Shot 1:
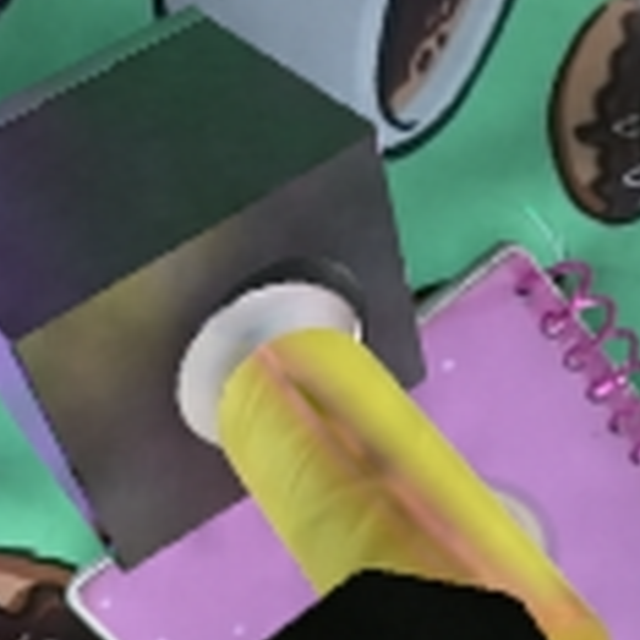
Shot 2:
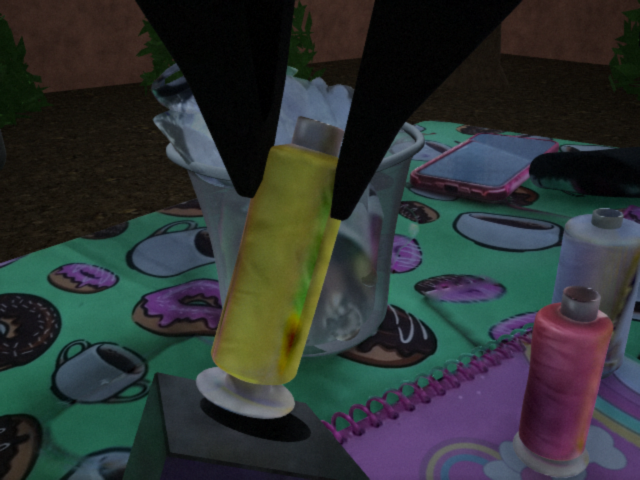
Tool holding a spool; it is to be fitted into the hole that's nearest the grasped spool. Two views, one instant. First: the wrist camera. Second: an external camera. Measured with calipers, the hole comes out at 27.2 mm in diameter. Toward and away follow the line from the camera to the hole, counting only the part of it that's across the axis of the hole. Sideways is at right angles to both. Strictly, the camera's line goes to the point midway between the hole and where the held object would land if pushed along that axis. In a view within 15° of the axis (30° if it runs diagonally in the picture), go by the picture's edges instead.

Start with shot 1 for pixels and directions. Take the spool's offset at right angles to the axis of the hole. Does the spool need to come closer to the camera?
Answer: No.

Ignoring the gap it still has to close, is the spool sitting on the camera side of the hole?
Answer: Yes

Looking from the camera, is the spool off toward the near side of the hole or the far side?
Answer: Near side

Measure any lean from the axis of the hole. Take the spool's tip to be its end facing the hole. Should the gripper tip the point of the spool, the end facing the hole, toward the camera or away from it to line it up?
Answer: Toward the camera

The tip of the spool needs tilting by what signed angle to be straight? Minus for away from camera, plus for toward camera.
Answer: +5.8°

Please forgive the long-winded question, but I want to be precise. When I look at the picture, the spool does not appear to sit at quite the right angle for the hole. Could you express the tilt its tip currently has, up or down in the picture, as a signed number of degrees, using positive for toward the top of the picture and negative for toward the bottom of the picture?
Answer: +6.0°

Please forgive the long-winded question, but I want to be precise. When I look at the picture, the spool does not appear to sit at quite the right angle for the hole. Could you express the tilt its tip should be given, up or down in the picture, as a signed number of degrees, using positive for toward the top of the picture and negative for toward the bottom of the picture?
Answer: -6.0°
